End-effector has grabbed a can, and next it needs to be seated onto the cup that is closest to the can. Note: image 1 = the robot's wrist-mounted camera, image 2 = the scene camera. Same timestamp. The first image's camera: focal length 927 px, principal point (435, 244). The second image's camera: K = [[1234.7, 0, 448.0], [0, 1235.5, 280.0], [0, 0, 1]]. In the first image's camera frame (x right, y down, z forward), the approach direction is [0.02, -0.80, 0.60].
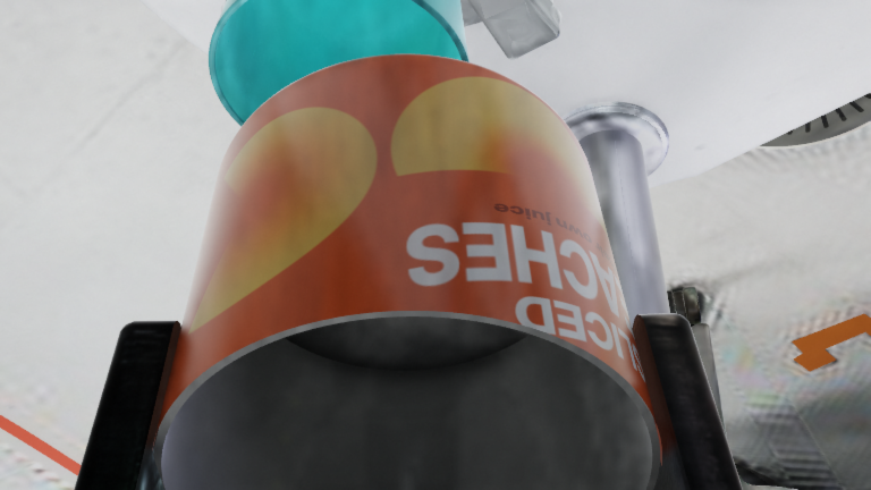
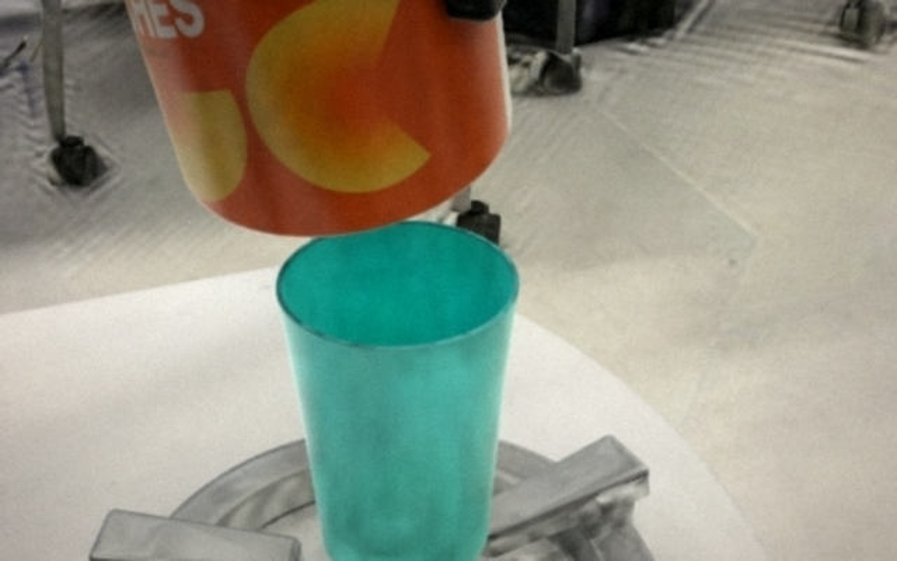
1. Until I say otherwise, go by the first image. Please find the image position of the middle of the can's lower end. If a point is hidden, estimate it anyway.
(406, 215)
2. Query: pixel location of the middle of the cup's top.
(340, 82)
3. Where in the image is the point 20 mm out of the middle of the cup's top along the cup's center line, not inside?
(330, 162)
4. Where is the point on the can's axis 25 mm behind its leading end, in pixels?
(407, 319)
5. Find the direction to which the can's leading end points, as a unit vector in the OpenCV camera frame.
[-0.03, -0.66, 0.75]
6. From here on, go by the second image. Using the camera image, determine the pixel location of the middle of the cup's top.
(397, 278)
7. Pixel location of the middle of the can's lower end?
(347, 133)
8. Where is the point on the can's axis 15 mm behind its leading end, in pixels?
(332, 68)
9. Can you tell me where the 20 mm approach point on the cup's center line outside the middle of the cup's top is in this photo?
(395, 189)
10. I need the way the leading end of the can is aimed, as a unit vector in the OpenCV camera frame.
[0.13, 0.74, 0.66]
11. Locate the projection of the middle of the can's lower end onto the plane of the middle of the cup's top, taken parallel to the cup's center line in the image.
(352, 250)
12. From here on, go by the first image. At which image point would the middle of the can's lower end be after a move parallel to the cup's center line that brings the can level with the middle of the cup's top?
(412, 107)
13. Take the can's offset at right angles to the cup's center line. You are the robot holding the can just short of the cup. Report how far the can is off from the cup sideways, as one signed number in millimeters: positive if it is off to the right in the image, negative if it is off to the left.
+13.8 mm
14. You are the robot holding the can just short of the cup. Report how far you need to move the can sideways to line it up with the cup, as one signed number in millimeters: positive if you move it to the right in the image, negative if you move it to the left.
-13.8 mm
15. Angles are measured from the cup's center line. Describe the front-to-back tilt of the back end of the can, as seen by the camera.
Leaning toward the camera
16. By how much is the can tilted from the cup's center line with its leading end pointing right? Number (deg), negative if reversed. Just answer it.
-2
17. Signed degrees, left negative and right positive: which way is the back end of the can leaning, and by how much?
+2°
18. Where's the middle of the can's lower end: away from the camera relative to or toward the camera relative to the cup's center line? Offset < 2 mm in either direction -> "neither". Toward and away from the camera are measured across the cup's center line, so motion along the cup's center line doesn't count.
away
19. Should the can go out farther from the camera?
No
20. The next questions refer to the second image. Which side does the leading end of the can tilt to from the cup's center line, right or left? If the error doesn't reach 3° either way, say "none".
right
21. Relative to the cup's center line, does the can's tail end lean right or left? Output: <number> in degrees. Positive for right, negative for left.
-8
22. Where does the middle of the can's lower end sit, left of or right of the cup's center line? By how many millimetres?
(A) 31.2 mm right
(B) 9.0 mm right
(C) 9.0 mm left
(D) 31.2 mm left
C
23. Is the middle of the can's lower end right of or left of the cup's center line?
left
